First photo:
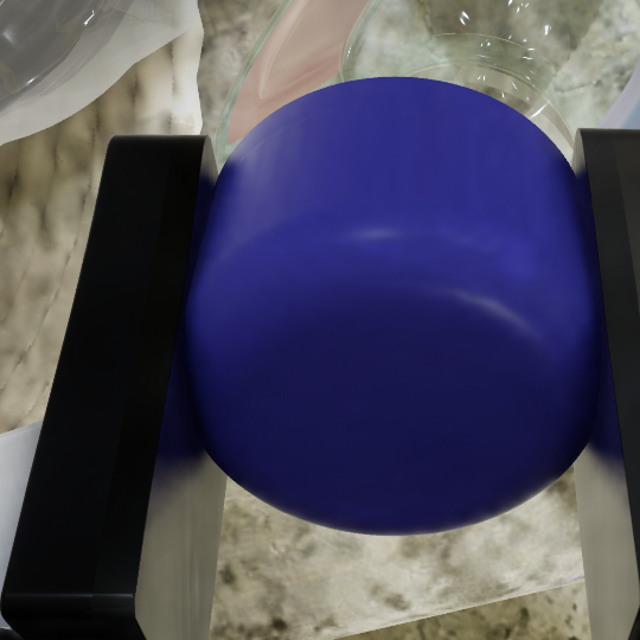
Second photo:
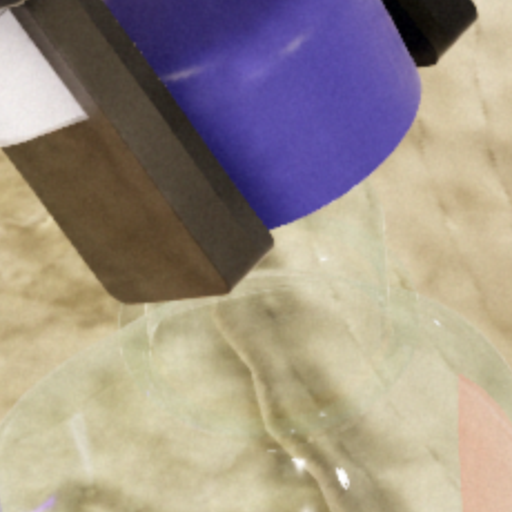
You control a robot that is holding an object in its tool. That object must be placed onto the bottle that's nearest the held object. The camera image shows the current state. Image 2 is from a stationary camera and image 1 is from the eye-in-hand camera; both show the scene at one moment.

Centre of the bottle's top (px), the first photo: (451,219)
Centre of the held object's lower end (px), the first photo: (399,241)
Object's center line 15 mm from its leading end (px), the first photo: (395,368)
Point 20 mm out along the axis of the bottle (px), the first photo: (434,287)
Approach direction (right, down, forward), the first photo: [0.07, -0.24, 0.97]
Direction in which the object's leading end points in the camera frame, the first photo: [-0.01, -0.59, 0.81]
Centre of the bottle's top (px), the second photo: (260,225)
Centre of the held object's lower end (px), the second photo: (281,141)
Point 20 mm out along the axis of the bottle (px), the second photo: (248,85)
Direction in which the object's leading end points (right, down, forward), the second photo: [0.42, 0.75, 0.51]
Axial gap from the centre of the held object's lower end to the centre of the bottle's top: 9.4 mm
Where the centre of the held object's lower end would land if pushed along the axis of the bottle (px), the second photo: (286,206)
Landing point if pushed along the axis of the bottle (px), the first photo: (410,213)

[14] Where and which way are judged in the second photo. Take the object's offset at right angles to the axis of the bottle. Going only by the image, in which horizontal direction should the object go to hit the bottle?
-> Leftward

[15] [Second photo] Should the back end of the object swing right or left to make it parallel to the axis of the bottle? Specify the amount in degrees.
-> 20 deg right

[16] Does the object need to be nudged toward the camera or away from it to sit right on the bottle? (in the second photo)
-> Toward it

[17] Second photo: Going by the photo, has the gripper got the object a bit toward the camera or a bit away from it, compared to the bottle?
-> A bit away from the camera, 2.5 mm.

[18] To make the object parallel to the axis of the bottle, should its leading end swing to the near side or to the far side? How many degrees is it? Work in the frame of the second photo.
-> 11 deg to the far side

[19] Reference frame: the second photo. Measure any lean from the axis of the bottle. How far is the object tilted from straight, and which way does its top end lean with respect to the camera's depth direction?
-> 11 degrees, top end away from the camera

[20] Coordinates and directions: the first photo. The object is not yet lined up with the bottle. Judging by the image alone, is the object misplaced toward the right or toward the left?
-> Toward the left

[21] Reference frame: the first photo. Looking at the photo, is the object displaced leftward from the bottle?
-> Yes
